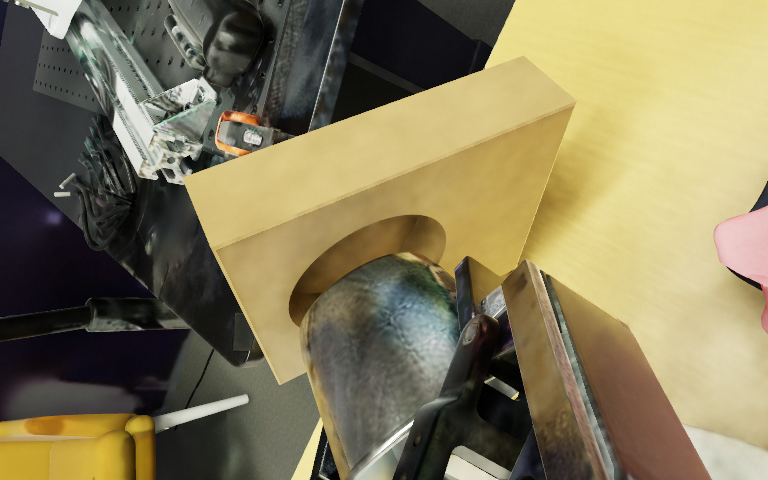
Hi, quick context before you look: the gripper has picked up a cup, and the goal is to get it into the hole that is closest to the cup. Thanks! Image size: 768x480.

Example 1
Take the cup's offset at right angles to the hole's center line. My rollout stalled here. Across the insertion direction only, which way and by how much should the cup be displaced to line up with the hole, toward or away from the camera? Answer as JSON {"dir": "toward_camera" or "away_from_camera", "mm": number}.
{"dir": "toward_camera", "mm": 1.5}
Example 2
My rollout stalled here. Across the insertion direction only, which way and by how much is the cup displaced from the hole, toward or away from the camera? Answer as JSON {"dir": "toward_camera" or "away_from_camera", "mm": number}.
{"dir": "away_from_camera", "mm": 1.5}
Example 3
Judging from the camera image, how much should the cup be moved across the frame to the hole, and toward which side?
6.3 mm toward the right
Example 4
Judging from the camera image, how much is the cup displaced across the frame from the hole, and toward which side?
6.3 mm toward the left
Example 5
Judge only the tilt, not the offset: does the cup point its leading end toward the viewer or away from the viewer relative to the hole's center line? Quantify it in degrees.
3° toward
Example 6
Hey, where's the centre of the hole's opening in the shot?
(371, 278)
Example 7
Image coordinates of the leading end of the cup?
(365, 299)
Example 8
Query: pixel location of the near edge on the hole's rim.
(347, 235)
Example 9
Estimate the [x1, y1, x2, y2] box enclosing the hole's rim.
[289, 214, 445, 332]
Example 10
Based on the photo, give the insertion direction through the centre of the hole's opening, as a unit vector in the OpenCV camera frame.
[-0.47, -0.71, 0.52]
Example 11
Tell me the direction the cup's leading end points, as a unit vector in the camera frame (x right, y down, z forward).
[-0.51, -0.72, 0.48]
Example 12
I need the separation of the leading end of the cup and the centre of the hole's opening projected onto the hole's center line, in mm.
5.8
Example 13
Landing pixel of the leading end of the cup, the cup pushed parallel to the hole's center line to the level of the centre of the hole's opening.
(358, 288)
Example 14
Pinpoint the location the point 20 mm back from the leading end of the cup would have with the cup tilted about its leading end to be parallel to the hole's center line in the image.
(390, 342)
